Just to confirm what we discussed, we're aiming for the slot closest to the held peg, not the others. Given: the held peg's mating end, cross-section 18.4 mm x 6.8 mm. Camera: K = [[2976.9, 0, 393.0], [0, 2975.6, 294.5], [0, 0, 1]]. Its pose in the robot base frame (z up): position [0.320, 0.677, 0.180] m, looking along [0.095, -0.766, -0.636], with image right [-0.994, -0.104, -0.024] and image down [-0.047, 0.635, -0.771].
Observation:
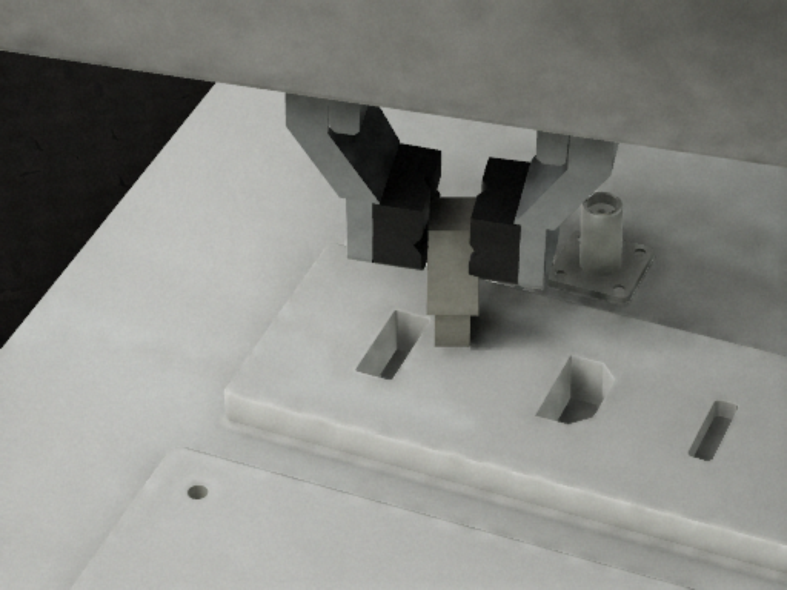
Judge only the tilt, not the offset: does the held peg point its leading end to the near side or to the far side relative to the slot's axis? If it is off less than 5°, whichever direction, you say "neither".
neither
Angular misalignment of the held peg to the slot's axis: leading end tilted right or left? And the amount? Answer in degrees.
1° left
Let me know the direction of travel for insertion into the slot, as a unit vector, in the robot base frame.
[0.00, 0.00, -1.00]
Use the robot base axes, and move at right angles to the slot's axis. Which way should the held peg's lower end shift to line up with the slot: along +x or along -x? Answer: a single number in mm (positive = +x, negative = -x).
10.6
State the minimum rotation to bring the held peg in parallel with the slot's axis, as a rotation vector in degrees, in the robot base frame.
[3, 2, 0]
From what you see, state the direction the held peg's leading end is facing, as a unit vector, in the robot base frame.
[0.03, -0.05, -1.00]
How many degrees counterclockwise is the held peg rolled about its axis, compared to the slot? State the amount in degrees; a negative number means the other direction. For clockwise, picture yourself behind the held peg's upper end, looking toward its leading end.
23
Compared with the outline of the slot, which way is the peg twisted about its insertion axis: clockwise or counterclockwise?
It's twisted counterclockwise.
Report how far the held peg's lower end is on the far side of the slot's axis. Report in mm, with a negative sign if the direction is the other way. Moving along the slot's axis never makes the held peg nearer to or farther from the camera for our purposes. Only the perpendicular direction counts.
6.0
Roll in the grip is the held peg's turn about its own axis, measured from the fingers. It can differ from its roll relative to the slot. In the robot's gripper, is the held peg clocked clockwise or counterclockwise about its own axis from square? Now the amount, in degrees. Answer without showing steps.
11° counterclockwise
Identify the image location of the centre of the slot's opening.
(393, 344)
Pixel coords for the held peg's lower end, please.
(452, 314)
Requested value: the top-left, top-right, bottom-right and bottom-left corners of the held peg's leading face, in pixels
(434, 281), (469, 282), (469, 347), (434, 346)
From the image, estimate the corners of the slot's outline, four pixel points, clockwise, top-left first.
(395, 309), (431, 318), (391, 380), (354, 370)
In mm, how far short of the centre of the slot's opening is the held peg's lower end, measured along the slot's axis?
2.1 mm
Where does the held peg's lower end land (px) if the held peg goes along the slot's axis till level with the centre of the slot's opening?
(452, 322)
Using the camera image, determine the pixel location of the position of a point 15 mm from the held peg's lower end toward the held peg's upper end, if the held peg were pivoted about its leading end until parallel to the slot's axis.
(451, 253)
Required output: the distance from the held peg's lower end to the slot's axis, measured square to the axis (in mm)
12.9
